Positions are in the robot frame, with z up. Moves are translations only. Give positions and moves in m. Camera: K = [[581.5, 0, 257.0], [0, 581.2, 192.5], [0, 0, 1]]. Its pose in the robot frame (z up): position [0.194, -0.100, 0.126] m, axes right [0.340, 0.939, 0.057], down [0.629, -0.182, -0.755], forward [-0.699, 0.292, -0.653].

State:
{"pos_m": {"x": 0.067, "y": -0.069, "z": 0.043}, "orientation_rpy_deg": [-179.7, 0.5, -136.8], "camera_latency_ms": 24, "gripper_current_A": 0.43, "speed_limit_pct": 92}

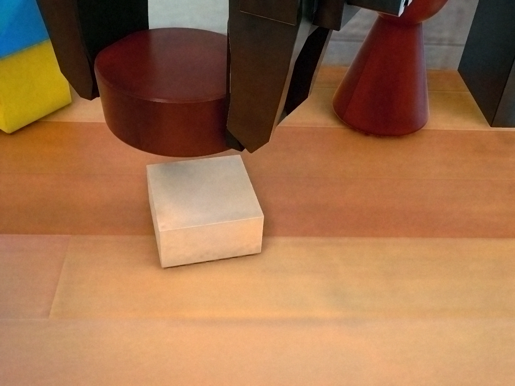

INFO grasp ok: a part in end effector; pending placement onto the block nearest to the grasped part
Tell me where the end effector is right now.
{"x": 0.067, "y": -0.069, "z": 0.043}

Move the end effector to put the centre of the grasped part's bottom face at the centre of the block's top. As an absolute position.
{"x": 0.068, "y": -0.064, "z": 0.017}

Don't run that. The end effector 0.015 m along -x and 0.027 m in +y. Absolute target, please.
{"x": 0.052, "y": -0.042, "z": 0.043}
